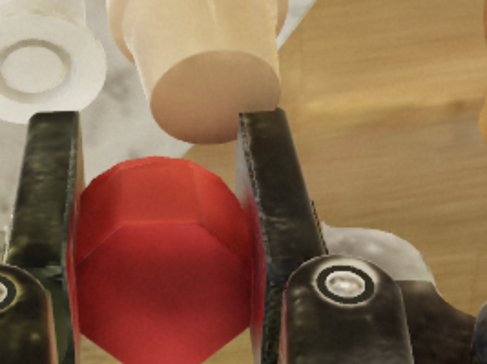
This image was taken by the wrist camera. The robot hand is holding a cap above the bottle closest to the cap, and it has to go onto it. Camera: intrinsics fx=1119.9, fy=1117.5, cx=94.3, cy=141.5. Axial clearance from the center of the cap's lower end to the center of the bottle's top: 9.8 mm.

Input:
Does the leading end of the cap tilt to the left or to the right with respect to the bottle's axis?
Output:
right

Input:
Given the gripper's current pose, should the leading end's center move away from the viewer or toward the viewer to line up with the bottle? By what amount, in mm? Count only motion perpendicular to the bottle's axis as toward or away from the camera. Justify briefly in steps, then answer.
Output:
Leading end at (157,229), bottle at (215,99)
Gap along the axis ≈ 9.8 mm
Pushed straight on, it lands at (150,177)
Its miss has a component of 65.8 px away from the viewer
Scale that way ≈ 5.03 px/mm
Offset = 65.8 / 5.03 = 13.1 mm
=> 13.1 mm toward

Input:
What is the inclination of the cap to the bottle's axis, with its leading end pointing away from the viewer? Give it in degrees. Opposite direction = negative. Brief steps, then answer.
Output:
If it were straight, the cap would be seen about 50° from end-on
It's seen about 35° from end-on
Its tail end leans 50 - 35 = 15° toward the viewer, so its leading end points away from the viewer
=> +15

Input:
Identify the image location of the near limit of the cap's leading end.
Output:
(144,155)

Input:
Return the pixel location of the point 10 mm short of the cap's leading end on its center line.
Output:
(159,274)

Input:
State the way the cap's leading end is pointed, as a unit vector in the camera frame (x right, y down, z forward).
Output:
[0.01, -0.51, 0.86]

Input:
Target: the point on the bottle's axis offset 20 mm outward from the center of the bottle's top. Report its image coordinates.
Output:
(237,213)

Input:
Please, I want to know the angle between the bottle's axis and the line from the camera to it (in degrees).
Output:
44
